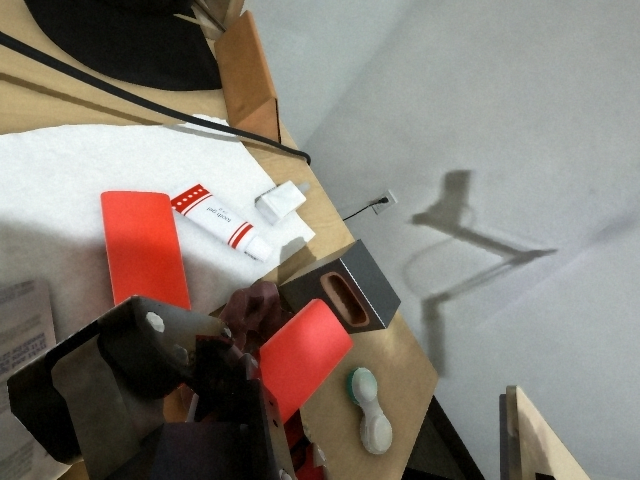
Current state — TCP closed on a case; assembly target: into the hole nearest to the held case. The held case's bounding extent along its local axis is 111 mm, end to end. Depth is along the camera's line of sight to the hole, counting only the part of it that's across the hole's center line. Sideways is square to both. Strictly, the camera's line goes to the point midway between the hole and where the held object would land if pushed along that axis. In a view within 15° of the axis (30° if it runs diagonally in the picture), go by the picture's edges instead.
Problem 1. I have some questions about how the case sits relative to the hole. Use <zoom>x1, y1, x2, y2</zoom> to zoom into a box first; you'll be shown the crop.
<zoom>250, 240, 410, 400</zoom>
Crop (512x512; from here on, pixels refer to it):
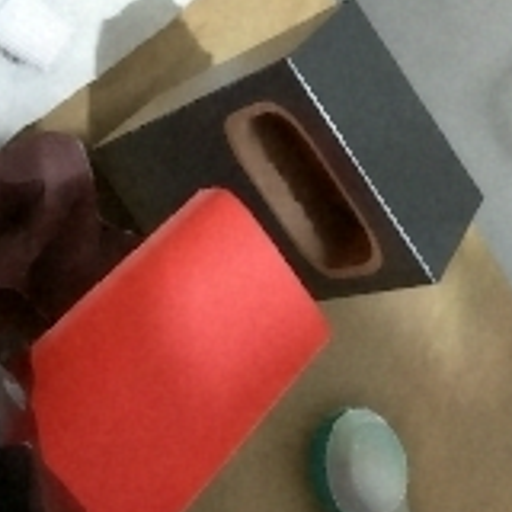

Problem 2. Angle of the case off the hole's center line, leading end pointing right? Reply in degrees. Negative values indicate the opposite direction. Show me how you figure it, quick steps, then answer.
Leading end at (264, 262)
50 mm back along its center line: (87, 446)
If it were straight, that would be at (114, 450)
The difference has a component of 23.2 px left
At about 5.75 px/mm, that's 23.2 / 5.75 = 4.0 mm
Its back end leans asin(4.0 / 50) = 5° that way, so its leading end points right
Answer: 5

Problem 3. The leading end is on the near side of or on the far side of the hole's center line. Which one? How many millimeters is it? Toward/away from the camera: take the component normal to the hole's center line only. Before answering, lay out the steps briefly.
Leading end at (264, 262), hole at (301, 192)
Gap along the axis ≈ 19.9 mm
Pushed straight in, it lands at (307, 208)
Its miss has a component of 7.7 px to the far side
Scale that way ≈ 2.76 px/mm
Offset = 7.7 / 2.76 = 2.8 mm
Answer: Far side, 2.8 mm

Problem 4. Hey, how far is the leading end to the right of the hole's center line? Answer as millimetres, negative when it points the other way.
3.4

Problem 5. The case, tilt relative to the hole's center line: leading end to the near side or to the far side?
Near side

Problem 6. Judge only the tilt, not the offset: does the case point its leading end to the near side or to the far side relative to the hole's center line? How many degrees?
Near side, 15°

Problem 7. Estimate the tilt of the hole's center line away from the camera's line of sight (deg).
49°

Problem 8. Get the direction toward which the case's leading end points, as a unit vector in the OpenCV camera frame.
[0.69, -0.52, 0.51]
